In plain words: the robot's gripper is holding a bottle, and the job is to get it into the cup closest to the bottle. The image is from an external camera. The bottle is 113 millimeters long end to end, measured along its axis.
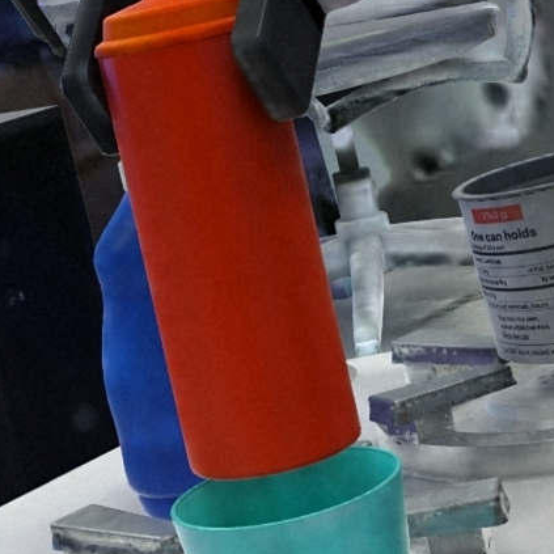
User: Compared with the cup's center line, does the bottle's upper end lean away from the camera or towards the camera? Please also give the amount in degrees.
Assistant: 1 deg away
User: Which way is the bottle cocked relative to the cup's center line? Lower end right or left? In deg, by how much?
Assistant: 0 deg
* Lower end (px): (277, 453)
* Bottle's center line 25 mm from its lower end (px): (250, 335)
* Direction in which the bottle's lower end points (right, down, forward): [0.20, 0.95, 0.24]
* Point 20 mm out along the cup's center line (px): (264, 393)
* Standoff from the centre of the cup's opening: 7.2 mm
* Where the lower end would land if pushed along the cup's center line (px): (284, 485)
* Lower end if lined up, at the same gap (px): (278, 452)
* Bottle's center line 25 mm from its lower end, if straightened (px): (250, 336)
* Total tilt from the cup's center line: 1 deg
